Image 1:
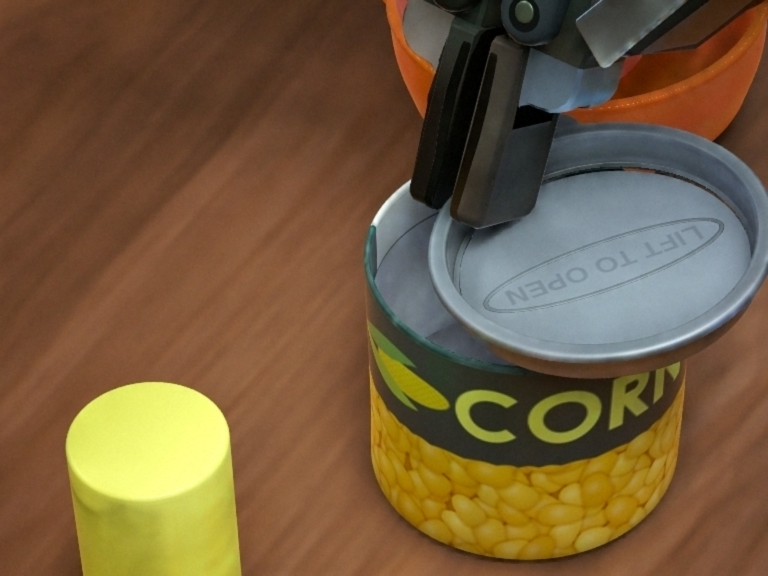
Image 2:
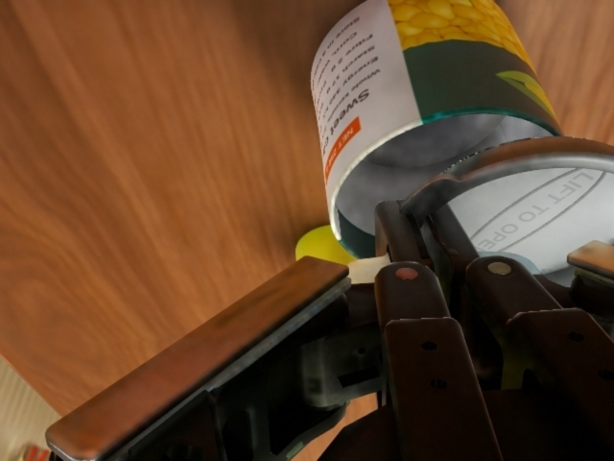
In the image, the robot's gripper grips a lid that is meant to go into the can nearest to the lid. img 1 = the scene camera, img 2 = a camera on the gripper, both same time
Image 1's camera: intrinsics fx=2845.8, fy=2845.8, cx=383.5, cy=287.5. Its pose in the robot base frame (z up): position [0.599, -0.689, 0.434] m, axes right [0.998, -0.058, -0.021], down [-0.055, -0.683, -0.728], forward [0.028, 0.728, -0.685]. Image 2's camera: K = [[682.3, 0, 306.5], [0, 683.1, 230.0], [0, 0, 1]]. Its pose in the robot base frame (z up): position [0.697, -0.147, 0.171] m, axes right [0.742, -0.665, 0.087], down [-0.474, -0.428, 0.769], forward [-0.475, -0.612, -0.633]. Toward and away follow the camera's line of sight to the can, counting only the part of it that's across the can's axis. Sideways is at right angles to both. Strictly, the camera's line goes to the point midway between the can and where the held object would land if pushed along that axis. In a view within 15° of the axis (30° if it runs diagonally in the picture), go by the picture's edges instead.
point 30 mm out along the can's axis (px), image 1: (530, 137)
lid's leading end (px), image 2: (525, 214)
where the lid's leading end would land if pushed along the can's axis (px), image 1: (603, 291)
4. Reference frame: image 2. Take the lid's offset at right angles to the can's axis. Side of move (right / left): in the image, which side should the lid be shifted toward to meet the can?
Left
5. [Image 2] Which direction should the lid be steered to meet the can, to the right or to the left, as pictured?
It should be steered to the left.
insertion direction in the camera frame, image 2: [-0.09, -0.77, 0.63]
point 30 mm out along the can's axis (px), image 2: (480, 299)
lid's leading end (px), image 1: (604, 271)
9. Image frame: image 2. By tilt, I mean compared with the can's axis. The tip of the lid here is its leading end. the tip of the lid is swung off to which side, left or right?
right
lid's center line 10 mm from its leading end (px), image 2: (531, 246)
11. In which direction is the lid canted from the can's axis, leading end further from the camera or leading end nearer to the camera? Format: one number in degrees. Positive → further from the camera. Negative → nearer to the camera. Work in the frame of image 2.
-1
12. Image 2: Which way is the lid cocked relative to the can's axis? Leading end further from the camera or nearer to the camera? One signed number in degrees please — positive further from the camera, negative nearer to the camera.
-1
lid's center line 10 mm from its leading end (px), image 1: (600, 232)
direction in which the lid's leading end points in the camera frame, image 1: [0.14, 0.74, 0.66]
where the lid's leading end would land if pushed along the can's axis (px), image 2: (519, 199)
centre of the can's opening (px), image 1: (528, 254)
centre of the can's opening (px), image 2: (452, 204)
